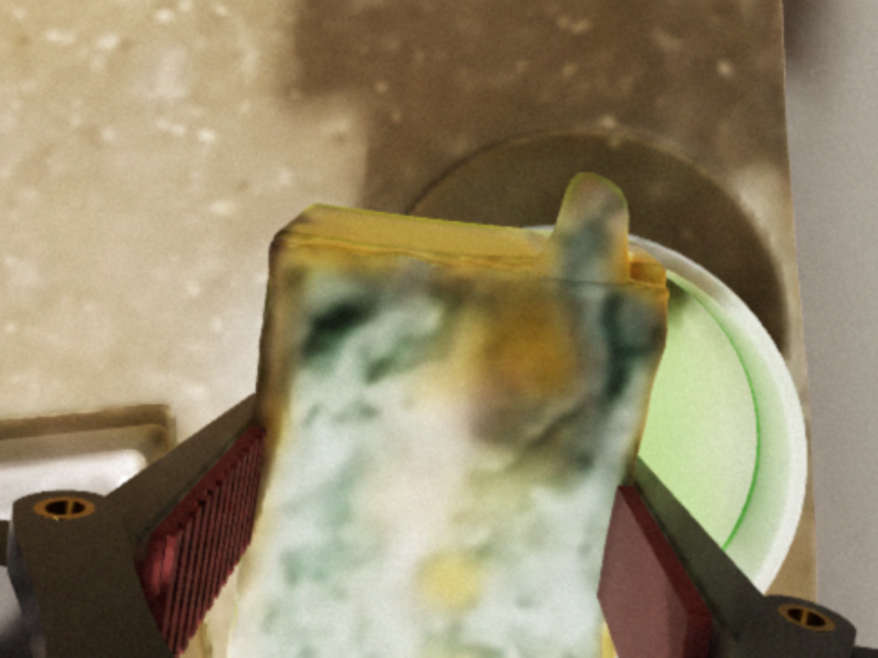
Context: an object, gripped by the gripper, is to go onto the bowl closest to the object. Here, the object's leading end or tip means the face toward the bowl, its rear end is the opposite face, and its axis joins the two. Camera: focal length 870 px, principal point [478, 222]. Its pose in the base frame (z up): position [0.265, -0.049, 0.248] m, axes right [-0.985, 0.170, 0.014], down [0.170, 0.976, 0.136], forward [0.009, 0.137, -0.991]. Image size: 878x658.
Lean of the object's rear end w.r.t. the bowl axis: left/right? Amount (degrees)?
0.5 degrees left
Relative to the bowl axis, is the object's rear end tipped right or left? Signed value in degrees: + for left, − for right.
+0.5
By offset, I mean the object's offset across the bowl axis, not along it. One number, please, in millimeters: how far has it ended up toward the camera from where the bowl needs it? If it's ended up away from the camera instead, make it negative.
+15.8 mm
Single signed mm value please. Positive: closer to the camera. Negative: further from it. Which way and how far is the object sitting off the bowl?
15.8
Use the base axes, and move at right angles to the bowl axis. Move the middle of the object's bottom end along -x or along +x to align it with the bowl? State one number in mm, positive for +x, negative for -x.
-23.9
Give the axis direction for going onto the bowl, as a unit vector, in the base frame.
[0.00, 0.00, -1.00]
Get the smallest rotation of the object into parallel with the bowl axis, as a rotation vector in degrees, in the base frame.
[0, -1, 0]
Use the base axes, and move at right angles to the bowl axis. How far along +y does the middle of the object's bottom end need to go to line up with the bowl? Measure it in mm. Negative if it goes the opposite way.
+17.3
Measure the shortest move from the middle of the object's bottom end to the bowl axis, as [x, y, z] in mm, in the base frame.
[-23.9, 17.3, 0.0]
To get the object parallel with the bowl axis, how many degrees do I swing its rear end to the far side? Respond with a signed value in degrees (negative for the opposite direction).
+0.1
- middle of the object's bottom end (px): [447, 431]
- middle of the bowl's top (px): [559, 474]
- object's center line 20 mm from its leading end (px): [444, 467]
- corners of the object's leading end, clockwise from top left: [309, 195], [644, 243], [574, 651], [260, 610]
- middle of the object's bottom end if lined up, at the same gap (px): [562, 485]
